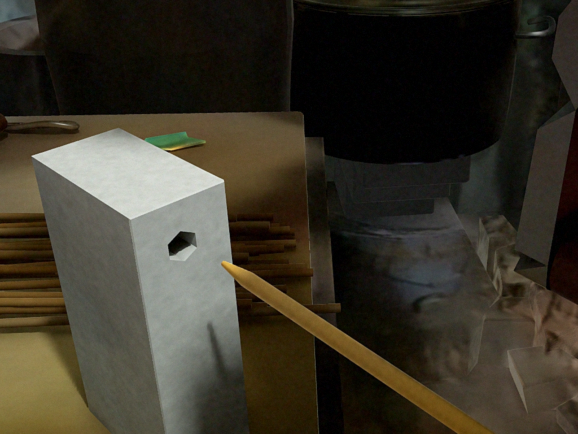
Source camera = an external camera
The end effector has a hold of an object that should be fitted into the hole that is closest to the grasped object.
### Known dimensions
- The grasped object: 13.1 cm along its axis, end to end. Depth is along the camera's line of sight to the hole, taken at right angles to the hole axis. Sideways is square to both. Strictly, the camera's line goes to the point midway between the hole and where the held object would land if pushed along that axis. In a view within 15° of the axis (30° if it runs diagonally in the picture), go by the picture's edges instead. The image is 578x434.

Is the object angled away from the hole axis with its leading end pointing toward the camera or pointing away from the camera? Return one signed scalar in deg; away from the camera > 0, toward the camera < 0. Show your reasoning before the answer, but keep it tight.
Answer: Leading end at (223, 263)
50 mm back along its center line: (371, 363)
If it were straight, that would be at (368, 353)
The difference has a component of 8.1 px away from the camera
At about 2.63 px/mm, that's 8.1 / 2.63 = 3.1 mm
Its back end leans asin(3.1 / 50) = 4° that way, so its leading end points toward the camera
So: -4
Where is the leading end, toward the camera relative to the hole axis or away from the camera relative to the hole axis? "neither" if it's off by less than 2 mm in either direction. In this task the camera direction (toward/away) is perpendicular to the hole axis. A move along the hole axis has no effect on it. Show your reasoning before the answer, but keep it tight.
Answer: Leading end at (223, 263), hole at (182, 246)
Gap along the axis ≈ 14.8 mm
Pushed straight in, it lands at (189, 242)
Its miss has a component of 3.8 px away from the camera
Scale that way ≈ 2.86 px/mm
Offset = 3.8 / 2.86 = 1.3 mm
So: neither
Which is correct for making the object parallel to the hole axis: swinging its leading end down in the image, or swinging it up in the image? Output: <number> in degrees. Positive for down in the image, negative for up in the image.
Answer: 2
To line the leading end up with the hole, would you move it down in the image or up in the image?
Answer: down
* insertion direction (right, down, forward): [-0.66, -0.33, 0.68]
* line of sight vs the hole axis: 42 deg
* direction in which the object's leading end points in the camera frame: [-0.67, -0.38, 0.63]
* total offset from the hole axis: 2.2 mm
